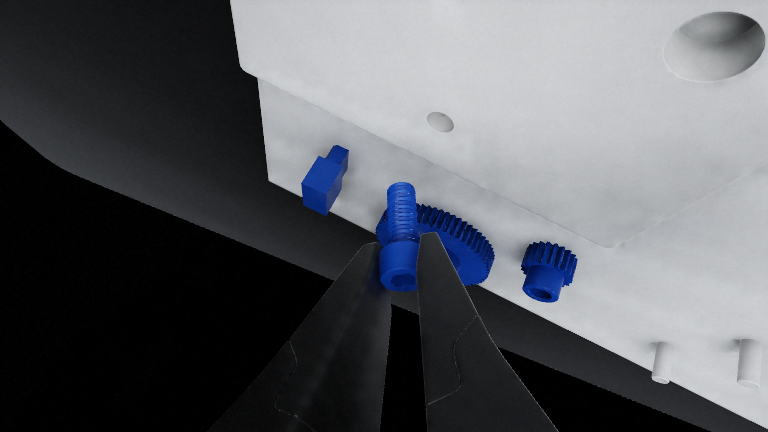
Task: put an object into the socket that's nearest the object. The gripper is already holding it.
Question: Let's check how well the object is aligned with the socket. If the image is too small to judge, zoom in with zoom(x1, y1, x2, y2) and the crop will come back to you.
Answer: zoom(240, 10, 560, 330)
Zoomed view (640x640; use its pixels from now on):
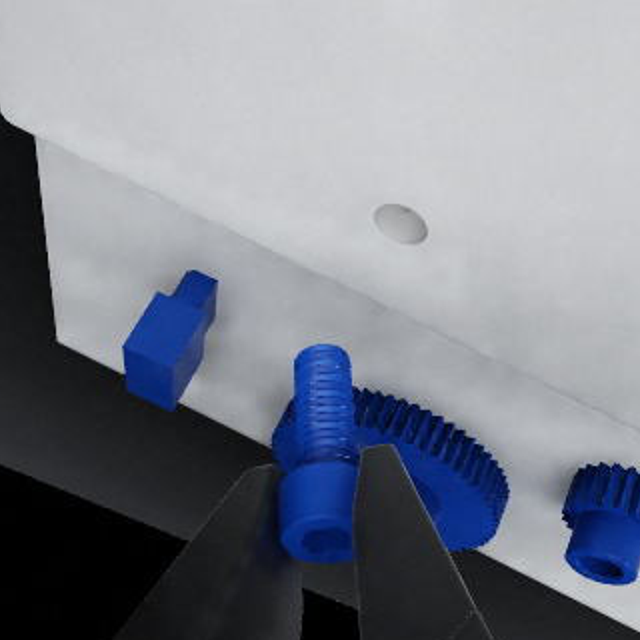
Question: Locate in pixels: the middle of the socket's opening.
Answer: (400, 225)
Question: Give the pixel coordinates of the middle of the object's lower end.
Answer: (322, 362)
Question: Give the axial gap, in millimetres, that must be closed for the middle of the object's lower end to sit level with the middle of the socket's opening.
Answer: 31.6 mm
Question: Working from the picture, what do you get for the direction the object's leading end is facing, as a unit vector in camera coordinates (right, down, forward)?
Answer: [-0.01, -0.82, 0.58]
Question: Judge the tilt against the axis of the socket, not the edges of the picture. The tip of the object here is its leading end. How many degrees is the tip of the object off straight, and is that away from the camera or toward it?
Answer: 12°, away from the camera
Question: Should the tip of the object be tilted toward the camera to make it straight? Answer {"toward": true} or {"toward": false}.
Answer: {"toward": true}
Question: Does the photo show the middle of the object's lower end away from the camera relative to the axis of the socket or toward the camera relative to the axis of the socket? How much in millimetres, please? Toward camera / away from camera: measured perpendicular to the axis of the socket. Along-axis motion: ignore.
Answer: 4.9 mm toward
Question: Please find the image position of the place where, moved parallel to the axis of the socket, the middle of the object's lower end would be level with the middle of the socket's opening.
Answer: (402, 204)
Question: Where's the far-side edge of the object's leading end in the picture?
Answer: (316, 379)
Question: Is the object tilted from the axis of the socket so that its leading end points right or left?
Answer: left
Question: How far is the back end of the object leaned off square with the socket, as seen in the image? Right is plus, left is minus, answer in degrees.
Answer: 23°
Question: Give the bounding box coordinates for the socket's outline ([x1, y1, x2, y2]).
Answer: [374, 204, 426, 245]
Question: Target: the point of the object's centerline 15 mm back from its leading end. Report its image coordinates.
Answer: (326, 451)
